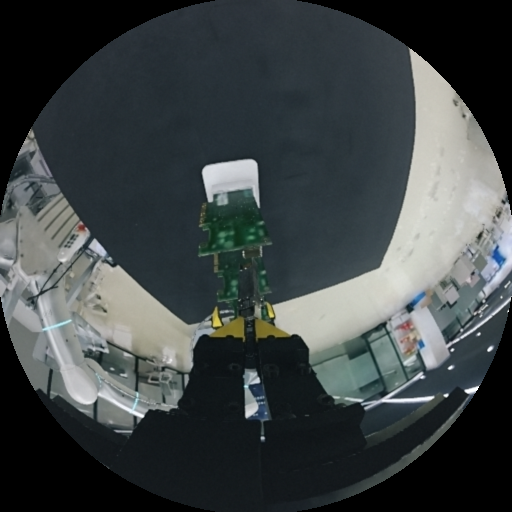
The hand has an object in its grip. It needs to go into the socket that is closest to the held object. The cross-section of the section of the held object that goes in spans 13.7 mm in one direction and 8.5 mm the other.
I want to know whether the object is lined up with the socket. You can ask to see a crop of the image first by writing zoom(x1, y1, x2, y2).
zoom(200, 210, 300, 310)
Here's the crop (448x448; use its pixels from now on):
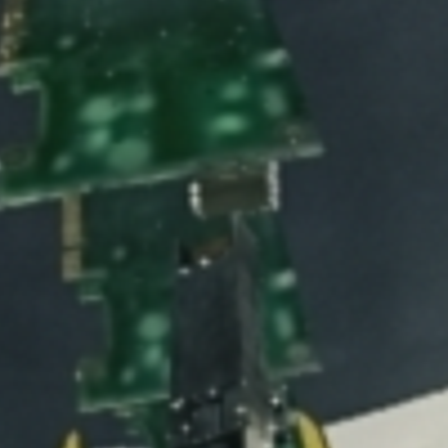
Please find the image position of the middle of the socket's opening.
(234, 195)
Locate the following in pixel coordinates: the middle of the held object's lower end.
(215, 237)
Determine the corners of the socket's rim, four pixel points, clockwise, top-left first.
(194, 182), (269, 170), (271, 207), (200, 219)
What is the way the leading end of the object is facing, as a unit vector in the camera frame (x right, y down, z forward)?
[-0.04, -0.64, 0.77]
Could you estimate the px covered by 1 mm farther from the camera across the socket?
3.8
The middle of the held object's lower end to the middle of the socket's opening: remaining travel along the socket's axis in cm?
0.48 cm
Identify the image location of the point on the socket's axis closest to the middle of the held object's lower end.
(238, 212)
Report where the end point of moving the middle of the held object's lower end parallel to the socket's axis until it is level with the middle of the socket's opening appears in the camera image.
(212, 219)
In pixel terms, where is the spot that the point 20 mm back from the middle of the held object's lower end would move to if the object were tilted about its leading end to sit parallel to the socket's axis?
(231, 319)
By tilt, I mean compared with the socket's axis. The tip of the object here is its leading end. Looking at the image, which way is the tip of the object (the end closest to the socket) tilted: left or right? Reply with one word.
right
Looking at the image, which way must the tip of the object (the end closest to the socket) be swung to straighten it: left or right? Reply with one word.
left
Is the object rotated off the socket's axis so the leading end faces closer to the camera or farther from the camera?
Farther
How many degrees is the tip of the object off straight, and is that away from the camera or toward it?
5°, away from the camera
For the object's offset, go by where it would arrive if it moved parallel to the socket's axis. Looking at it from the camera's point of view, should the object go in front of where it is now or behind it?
front
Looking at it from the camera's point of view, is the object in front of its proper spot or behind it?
behind
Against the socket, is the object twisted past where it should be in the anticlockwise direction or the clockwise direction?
anticlockwise
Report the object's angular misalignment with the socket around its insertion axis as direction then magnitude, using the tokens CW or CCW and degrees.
CCW 24
